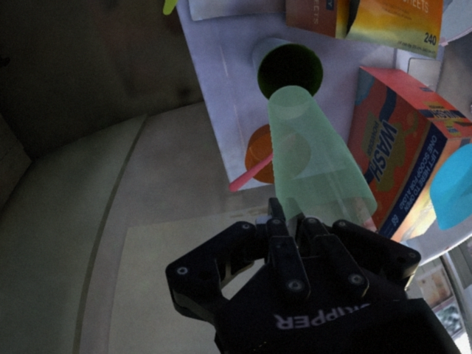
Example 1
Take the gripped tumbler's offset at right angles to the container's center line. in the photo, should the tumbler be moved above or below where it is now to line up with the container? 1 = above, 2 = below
1
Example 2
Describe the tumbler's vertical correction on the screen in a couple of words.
Move it up
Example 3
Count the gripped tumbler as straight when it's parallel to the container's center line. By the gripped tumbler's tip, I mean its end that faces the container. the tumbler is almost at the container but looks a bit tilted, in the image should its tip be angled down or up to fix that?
its tip should be angled down.
